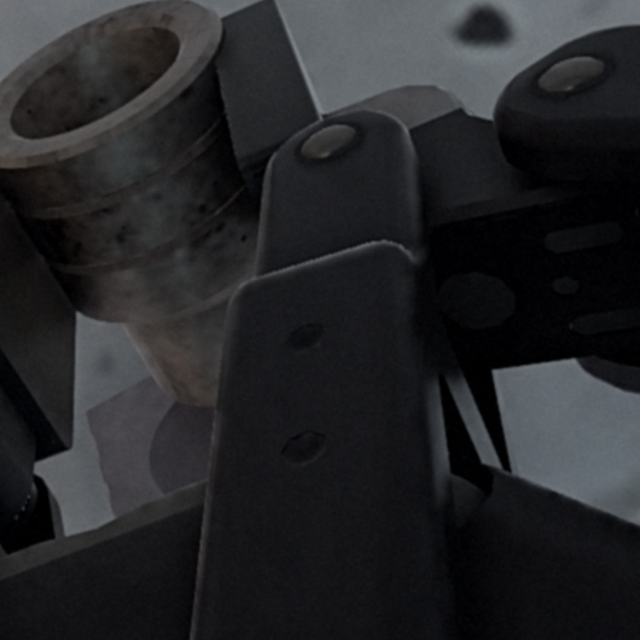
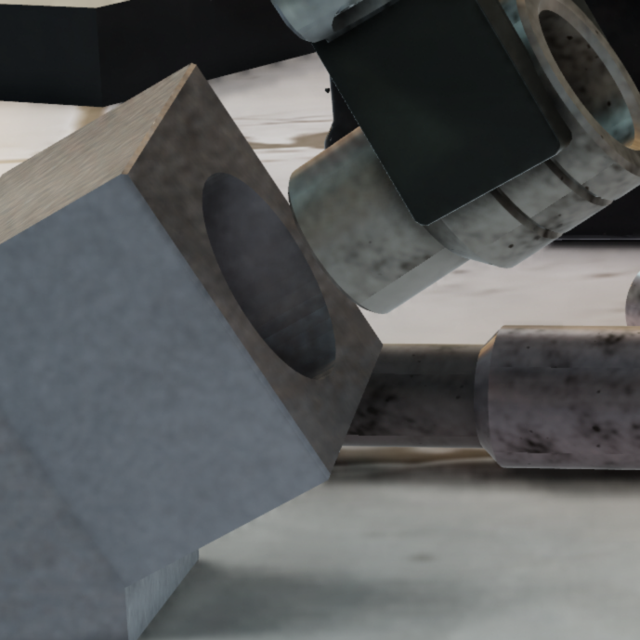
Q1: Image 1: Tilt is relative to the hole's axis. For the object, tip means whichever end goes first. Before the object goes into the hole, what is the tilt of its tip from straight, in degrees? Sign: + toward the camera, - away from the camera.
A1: -5°

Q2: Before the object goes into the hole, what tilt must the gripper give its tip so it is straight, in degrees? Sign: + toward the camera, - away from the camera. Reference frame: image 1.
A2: +5°

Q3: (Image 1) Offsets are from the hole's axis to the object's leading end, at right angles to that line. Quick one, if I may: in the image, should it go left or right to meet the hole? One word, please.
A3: left

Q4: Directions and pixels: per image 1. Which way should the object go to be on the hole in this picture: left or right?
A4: left

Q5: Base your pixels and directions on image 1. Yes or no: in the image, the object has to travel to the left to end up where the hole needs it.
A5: Yes
